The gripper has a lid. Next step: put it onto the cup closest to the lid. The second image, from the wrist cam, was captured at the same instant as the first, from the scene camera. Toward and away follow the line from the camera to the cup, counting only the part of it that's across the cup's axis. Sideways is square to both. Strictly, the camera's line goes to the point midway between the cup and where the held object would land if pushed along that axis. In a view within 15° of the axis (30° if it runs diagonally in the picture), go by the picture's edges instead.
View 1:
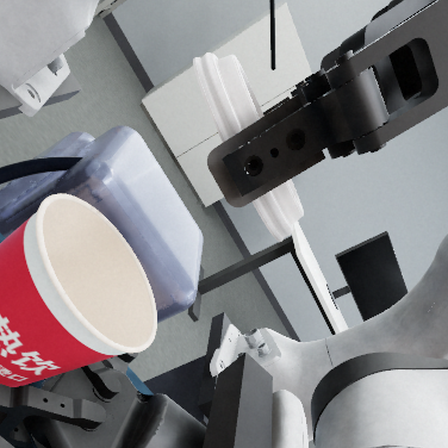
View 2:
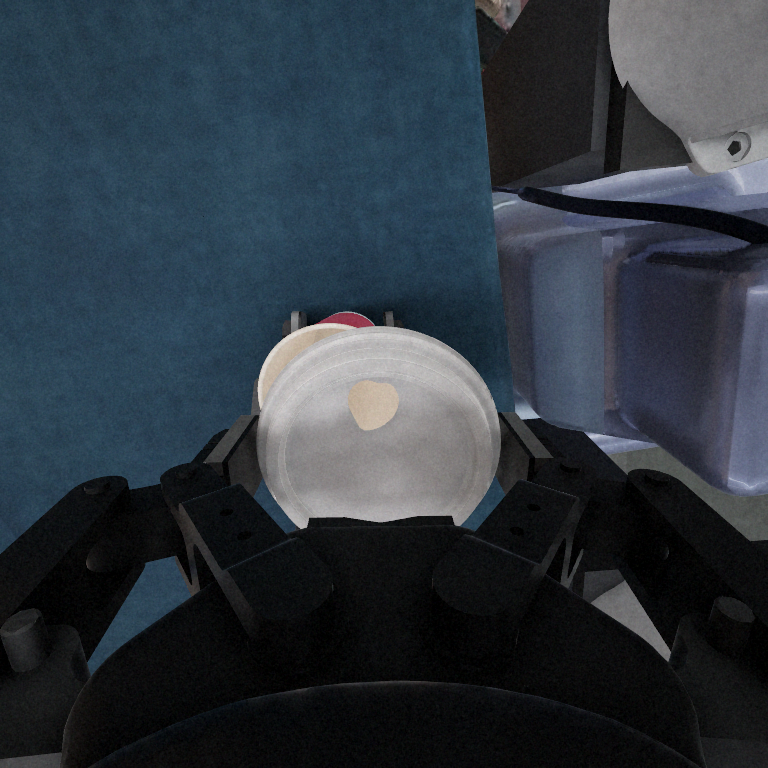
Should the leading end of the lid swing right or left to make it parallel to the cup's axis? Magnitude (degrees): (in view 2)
right, 1°

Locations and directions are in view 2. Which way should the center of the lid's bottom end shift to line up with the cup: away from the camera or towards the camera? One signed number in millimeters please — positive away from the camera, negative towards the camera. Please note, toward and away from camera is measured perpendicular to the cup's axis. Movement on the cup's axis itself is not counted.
17

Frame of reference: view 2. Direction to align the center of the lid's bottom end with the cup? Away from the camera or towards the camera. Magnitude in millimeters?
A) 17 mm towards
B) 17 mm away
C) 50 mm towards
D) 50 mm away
B

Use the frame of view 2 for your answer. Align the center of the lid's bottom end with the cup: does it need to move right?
no

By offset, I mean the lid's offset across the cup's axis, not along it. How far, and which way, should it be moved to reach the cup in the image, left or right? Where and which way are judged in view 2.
22 mm left

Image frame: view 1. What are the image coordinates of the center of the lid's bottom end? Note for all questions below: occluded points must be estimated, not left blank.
[242, 156]

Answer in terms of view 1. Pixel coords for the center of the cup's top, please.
[107, 273]

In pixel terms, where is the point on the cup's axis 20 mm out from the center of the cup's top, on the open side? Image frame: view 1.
[142, 254]

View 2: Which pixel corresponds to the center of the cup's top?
[332, 397]

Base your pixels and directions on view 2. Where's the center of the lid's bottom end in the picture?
[379, 444]

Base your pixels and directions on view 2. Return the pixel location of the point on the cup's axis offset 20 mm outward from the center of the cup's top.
[328, 413]

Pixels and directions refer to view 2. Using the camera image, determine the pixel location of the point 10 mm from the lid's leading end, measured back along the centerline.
[379, 459]

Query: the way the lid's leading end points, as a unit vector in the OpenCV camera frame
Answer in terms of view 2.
[-0.02, -0.34, 0.94]

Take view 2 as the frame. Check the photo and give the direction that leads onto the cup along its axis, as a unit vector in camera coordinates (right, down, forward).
[-0.01, -0.34, 0.94]

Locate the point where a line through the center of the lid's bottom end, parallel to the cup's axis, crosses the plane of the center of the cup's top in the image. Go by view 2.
[380, 374]

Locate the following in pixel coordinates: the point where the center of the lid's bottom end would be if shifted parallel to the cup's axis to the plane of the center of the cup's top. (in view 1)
[108, 233]

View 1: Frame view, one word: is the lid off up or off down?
up

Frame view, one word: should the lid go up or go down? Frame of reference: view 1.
down
